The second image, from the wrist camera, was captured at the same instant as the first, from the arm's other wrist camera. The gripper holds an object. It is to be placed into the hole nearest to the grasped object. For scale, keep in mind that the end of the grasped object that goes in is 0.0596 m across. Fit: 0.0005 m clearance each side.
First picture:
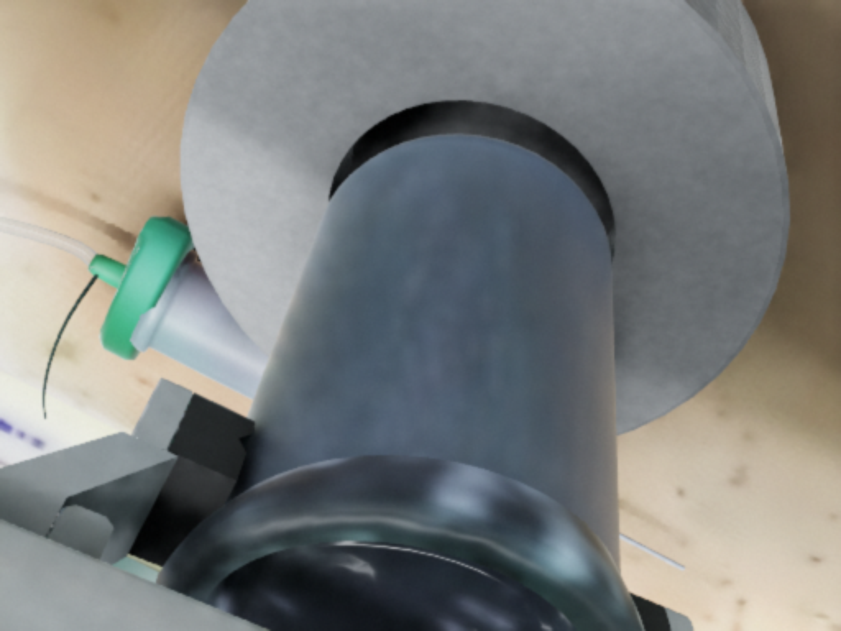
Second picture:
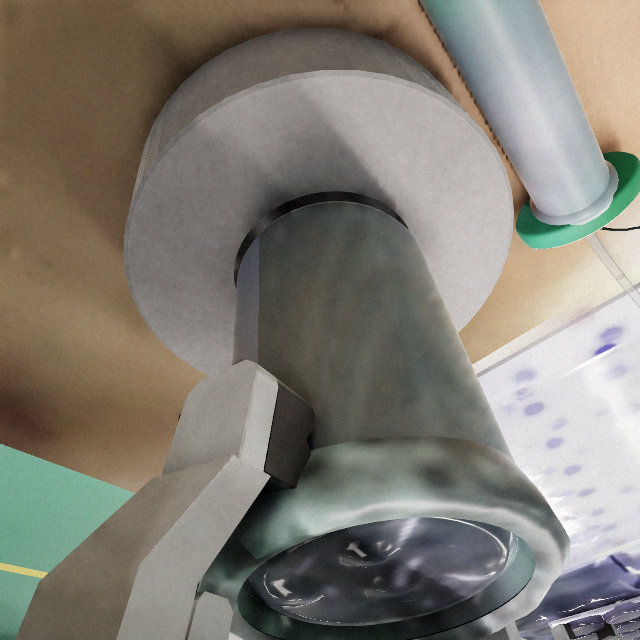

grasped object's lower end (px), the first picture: (463,257)
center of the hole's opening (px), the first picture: (468,234)
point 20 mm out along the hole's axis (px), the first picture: (451,290)
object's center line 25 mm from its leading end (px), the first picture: (450,334)
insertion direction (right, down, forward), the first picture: [0.20, -0.59, 0.78]
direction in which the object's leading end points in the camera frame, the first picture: [0.13, -0.62, 0.77]
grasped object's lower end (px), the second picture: (331,281)
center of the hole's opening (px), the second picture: (326,273)
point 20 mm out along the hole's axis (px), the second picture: (336,314)
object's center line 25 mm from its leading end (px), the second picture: (340,333)
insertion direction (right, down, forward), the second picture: [-0.15, -0.68, 0.72]
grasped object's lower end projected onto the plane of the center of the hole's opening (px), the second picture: (328,270)
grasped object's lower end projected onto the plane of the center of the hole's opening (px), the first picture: (468,241)
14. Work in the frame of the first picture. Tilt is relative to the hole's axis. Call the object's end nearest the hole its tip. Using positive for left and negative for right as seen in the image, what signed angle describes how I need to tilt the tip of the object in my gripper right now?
-4°
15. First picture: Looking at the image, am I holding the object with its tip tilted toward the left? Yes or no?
Yes
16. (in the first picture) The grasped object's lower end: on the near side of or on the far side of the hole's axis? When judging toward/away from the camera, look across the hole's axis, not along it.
far side
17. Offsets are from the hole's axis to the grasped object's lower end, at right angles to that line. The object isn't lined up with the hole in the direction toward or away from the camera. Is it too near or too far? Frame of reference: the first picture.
Too far
